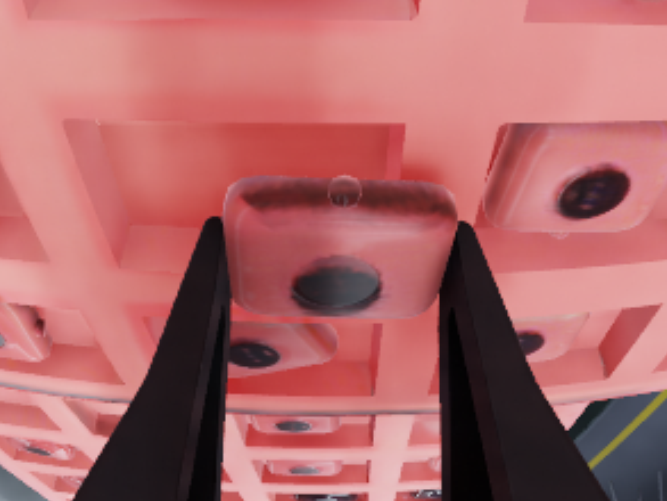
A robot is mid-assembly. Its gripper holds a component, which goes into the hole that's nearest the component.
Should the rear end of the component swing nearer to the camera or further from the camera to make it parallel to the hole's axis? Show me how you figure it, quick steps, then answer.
If it were straight, the component would be seen about 54° from end-on
It's seen about 51° from end-on
Its rear end leans 54 - 51 = 3° nearer to the camera, so its leading end points further from the camera
Answer: further
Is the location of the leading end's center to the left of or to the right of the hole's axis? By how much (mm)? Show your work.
Leading end at [336, 237], hole at [240, 208]
Gap along the axis ≈ 6.7 mm
Pushed straight in, it lands at [336, 209]
Its miss has a component of 96.0 px to the right
Scale that way ≈ 5.12 px/mm
Offset = 96.0 / 5.12 = 18.8 mm
Answer: right, 18.8 mm
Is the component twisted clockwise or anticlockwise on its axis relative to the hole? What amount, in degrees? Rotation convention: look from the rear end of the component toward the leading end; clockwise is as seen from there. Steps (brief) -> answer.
Across its leading end, its midline runs from [227, 232] to [443, 239]
Matched to the hole, that would run from [228, 235] to [444, 236]
So it's rolled about 3° clockwise
Answer: clockwise, 3°
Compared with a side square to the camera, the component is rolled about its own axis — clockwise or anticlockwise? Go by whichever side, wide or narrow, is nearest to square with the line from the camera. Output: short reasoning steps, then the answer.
Across its leading end, its midline runs from [227, 232] to [443, 239]
Square to the camera, that would run from [228, 237] to [445, 234]
So it's rolled about 4° clockwise
Answer: clockwise
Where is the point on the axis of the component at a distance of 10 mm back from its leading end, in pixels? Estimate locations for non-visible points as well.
[337, 279]
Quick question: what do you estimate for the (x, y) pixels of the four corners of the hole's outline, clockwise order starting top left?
[60, 117], [409, 121], [387, 275], [116, 269]
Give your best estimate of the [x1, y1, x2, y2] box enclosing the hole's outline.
[60, 117, 409, 275]
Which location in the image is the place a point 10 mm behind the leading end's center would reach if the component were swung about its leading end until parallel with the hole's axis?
[337, 281]
